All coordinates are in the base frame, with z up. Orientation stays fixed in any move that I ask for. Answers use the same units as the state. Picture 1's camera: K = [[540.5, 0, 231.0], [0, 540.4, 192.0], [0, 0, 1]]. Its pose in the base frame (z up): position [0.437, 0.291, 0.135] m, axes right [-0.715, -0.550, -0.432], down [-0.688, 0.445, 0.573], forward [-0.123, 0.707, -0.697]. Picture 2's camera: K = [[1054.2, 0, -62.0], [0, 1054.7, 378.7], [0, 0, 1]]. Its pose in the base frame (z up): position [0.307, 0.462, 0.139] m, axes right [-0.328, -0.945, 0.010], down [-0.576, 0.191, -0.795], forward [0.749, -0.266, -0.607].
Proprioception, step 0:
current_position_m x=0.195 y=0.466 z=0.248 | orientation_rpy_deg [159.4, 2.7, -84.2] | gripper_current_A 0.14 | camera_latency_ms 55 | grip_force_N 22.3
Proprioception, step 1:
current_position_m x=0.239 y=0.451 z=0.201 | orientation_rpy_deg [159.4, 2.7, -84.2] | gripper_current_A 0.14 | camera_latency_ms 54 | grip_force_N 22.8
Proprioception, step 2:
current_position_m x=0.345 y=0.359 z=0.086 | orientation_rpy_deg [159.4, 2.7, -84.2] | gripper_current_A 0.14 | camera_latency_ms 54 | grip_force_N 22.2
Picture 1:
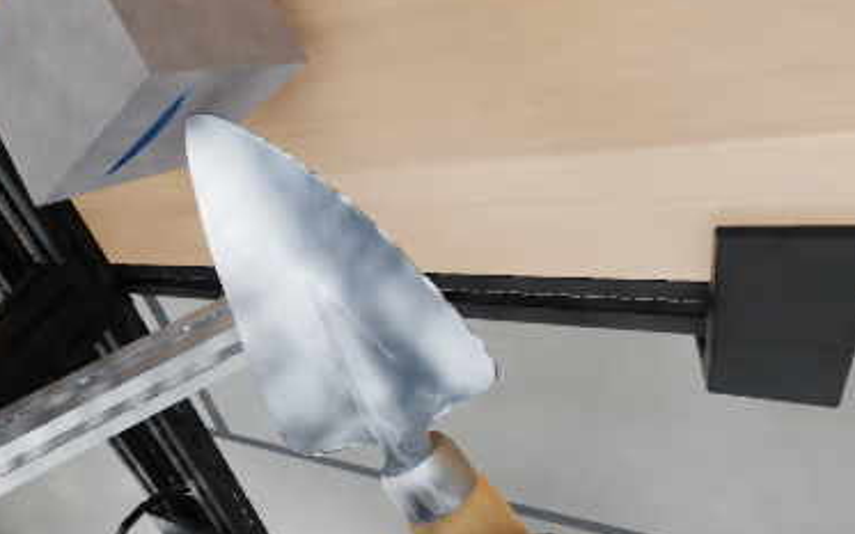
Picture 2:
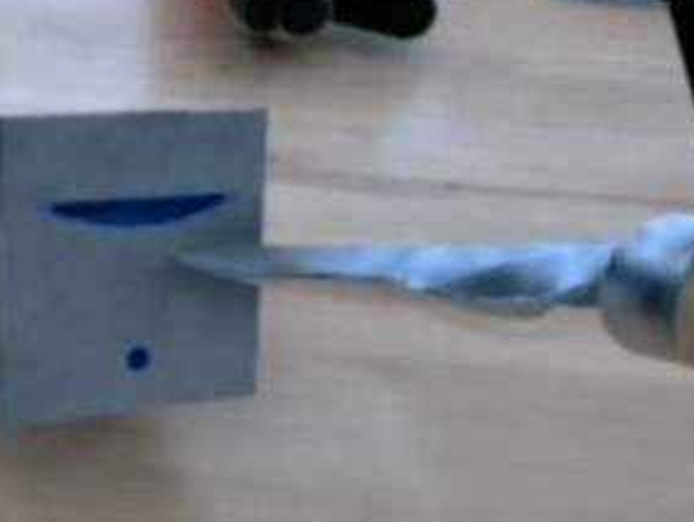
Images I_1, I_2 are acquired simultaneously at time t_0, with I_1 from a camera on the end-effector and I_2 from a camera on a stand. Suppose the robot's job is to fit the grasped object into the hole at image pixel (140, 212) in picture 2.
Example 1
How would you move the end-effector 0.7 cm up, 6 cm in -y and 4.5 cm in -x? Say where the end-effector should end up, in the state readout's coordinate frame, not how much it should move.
x=0.300 y=0.299 z=0.093

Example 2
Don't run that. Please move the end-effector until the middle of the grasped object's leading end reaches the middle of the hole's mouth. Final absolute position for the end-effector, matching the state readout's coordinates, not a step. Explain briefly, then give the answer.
Now at x=0.345 y=0.359 z=0.086
Move by x=0.003 y=0.007 z=0.006
x: 0.345 + 0.003 = 0.348
y: 0.359 + 0.007 = 0.366
z: 0.086 + 0.006 = 0.092
Answer: x=0.348 y=0.366 z=0.092
